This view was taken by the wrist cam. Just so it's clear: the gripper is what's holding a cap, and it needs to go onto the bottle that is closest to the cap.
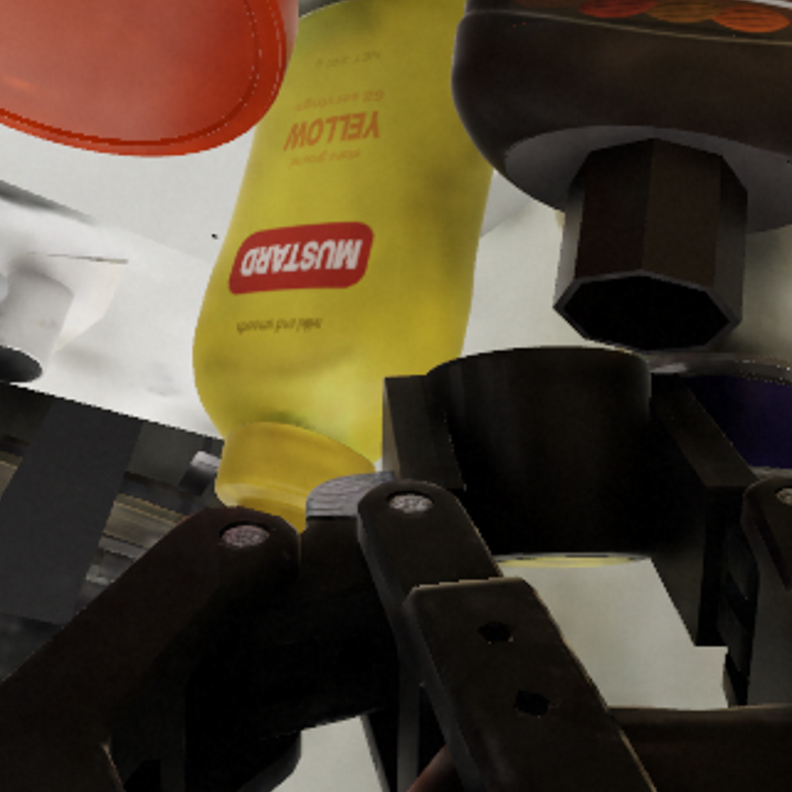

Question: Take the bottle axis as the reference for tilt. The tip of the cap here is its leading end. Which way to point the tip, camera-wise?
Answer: Away from the camera.

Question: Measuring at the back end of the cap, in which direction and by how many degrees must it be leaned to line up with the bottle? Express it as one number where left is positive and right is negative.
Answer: +12°

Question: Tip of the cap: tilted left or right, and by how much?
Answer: Left by 12°

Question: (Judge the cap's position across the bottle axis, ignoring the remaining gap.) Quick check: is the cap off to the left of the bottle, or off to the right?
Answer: It's off to the left.

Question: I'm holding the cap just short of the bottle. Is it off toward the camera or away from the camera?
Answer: It's off away from the camera.
